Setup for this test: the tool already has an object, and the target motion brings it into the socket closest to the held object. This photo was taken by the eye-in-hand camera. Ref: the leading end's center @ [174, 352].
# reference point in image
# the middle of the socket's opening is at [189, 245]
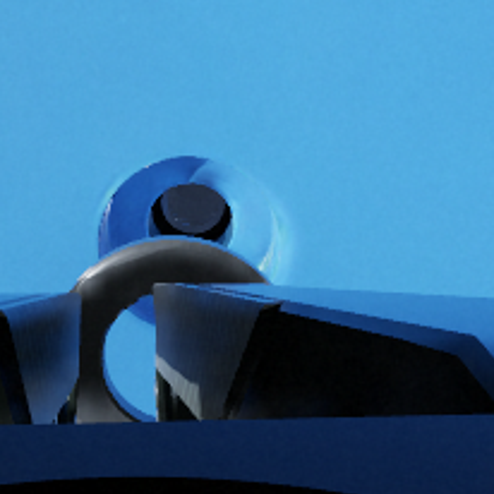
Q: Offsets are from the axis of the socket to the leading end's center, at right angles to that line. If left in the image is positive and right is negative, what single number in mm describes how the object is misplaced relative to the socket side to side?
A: +1.0 mm
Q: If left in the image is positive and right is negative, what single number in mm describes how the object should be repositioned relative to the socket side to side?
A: -1.0 mm
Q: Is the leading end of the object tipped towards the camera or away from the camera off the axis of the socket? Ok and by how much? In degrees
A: 0°
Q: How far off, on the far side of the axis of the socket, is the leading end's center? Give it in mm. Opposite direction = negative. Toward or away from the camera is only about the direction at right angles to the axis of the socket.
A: -11.6
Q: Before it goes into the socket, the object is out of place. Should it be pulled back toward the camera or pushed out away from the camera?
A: Pushed out
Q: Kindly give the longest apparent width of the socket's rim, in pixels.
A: 182
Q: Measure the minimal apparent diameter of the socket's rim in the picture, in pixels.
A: 173
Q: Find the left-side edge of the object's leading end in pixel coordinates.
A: [53, 342]
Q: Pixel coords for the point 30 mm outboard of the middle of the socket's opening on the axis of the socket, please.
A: [185, 297]
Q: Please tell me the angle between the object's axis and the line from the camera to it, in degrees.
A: 26
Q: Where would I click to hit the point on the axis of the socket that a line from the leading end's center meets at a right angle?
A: [175, 441]
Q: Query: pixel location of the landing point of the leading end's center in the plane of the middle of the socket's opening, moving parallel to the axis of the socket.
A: [188, 194]
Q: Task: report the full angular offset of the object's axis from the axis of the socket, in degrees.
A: 1
